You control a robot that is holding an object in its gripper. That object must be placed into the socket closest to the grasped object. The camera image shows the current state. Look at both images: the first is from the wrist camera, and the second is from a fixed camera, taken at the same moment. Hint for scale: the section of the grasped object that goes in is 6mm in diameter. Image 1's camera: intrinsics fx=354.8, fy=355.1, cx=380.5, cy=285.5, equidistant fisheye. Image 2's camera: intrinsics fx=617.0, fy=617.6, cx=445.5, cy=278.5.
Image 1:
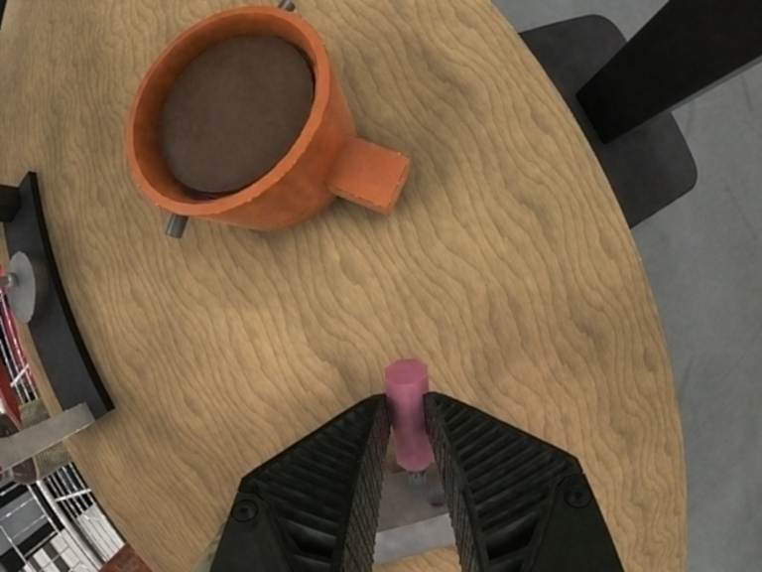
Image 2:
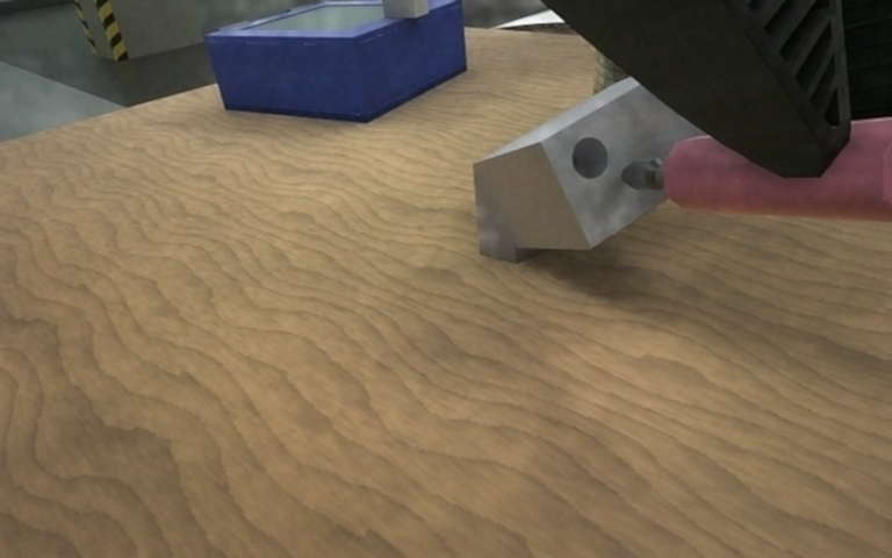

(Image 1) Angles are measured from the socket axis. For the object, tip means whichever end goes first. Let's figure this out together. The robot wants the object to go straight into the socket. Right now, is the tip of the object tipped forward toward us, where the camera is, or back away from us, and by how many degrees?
Forward toward us, 5 degrees.
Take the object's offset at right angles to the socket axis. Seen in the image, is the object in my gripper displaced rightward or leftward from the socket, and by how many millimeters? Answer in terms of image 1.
Leftward, 6.9 mm
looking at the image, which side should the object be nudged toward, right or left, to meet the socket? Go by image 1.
right
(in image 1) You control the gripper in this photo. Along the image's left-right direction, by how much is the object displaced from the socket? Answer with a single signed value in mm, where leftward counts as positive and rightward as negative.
+6.9 mm
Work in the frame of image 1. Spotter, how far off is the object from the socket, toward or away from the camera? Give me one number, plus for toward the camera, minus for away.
-5.0 mm
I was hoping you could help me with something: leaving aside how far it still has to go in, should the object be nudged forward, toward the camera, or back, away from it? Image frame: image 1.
forward
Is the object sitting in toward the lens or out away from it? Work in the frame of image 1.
out
